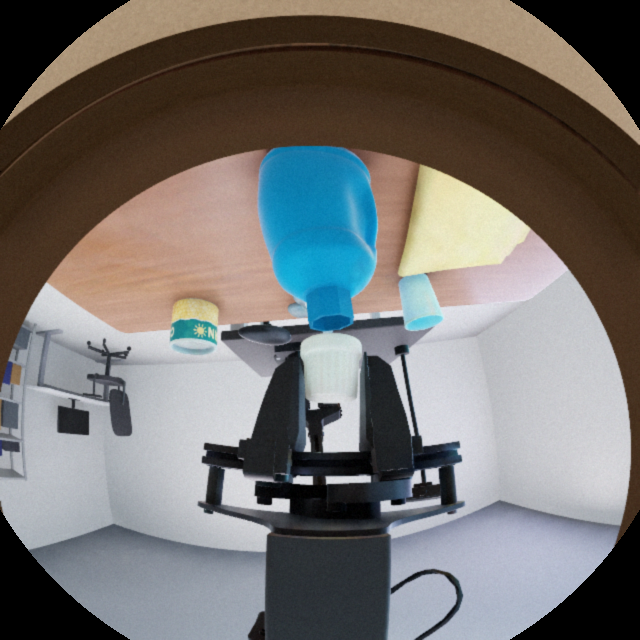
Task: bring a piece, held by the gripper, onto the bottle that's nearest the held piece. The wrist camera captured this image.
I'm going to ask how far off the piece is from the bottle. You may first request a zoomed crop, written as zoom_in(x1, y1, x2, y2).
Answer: zoom_in(250, 290, 410, 450)
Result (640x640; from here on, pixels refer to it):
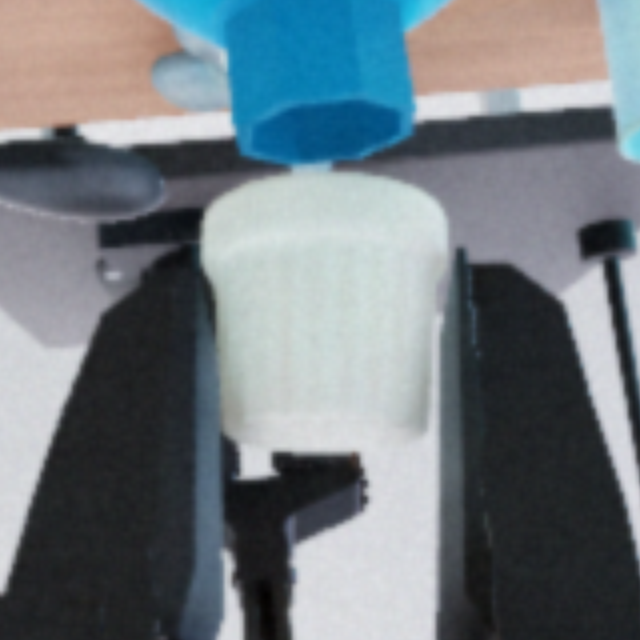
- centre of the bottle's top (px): (325, 132)
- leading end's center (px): (324, 218)
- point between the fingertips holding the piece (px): (326, 335)
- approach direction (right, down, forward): [-0.10, -0.92, 0.38]
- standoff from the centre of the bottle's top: 9 mm
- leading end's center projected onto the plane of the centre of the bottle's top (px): (315, 142)
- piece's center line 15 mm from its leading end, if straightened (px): (340, 356)
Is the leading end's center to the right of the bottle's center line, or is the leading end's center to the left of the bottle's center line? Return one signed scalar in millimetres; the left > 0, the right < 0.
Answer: +1
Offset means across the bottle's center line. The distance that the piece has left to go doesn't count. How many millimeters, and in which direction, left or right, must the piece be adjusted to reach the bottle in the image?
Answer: 1 mm, right
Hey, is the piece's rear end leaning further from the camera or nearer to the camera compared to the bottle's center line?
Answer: nearer
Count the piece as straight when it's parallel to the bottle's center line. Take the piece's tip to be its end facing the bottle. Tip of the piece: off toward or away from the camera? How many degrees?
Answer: Away, 5.9°
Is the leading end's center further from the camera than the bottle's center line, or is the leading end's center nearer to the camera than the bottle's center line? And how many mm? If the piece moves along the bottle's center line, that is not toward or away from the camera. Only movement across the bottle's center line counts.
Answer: 3 mm further
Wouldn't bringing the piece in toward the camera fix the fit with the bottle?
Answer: Yes
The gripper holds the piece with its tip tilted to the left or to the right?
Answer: The tip is tilted to the right.
